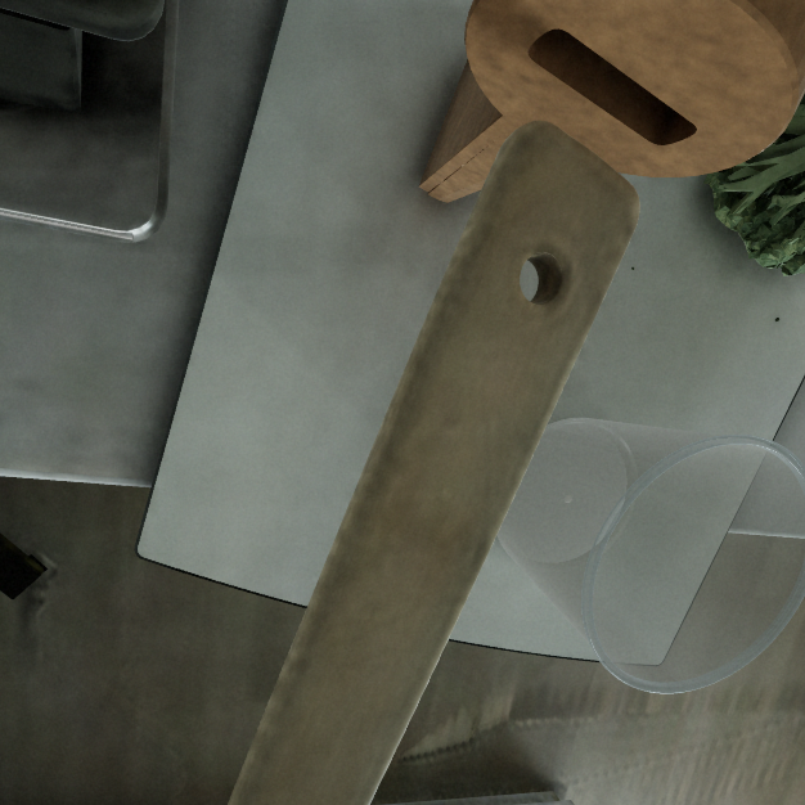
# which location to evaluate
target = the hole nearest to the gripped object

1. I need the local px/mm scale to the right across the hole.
6.6
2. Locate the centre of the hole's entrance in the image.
(613,92)
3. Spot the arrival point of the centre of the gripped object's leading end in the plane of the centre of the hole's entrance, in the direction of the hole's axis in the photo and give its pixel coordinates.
(615,85)
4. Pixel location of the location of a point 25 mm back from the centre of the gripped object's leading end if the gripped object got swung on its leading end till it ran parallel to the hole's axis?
(517,312)
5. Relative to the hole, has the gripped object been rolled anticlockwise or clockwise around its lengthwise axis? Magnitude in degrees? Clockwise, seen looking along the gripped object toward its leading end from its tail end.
3° clockwise
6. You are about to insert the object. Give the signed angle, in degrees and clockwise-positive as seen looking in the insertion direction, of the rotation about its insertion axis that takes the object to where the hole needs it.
-3°
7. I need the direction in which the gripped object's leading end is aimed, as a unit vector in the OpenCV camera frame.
[0.39, -0.91, -0.12]
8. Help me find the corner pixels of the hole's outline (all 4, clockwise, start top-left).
(521,53), (555,23), (703,131), (659,148)
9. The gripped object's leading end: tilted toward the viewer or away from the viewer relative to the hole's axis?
away
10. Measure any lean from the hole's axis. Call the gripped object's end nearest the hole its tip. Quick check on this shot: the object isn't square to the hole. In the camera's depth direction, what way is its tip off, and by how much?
Away from the camera, 4°
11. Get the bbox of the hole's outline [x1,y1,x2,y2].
[521, 23, 703, 148]
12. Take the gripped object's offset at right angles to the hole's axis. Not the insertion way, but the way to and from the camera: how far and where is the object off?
2 mm too close to the camera
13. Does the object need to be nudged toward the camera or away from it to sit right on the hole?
Away from it
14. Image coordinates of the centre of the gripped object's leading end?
(585,154)
